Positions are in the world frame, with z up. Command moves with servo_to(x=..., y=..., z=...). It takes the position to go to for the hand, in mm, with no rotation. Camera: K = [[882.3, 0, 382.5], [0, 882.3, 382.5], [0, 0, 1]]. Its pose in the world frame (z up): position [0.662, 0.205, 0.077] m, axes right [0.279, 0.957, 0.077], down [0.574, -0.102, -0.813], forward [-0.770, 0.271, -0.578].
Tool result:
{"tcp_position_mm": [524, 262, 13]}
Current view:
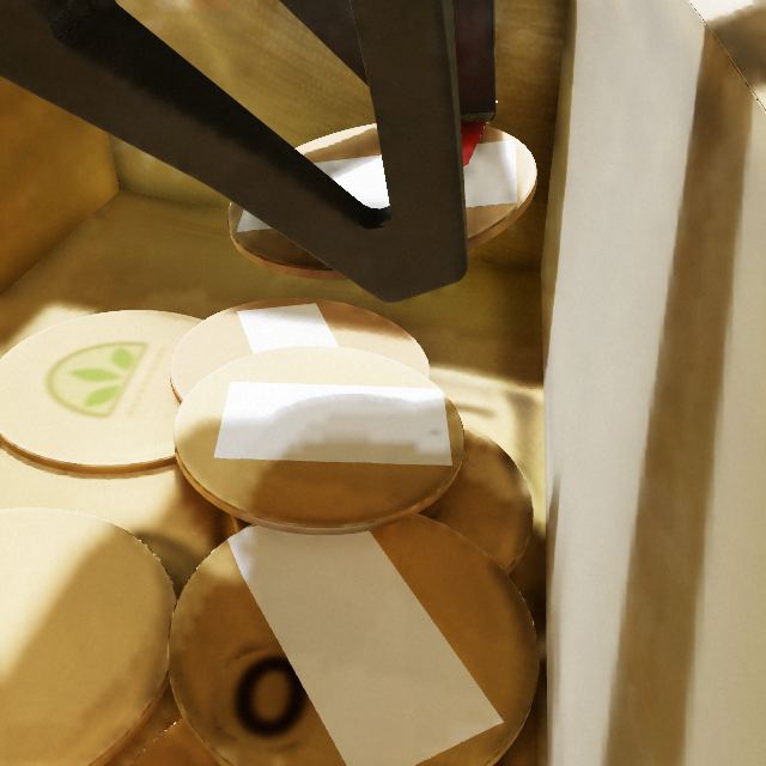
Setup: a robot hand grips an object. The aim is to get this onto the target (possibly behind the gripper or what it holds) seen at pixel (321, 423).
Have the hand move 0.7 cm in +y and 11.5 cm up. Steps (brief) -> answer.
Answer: Now at [524, 262, 13]
Move by [0, 7, 115]
x: 524 + 0 = 524
y: 262 + 7 = 269
z: 13 + 115 = 128
Answer: servo_to(x=524, y=269, z=128)
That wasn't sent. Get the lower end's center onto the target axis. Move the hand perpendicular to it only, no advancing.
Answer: servo_to(x=536, y=250, z=13)
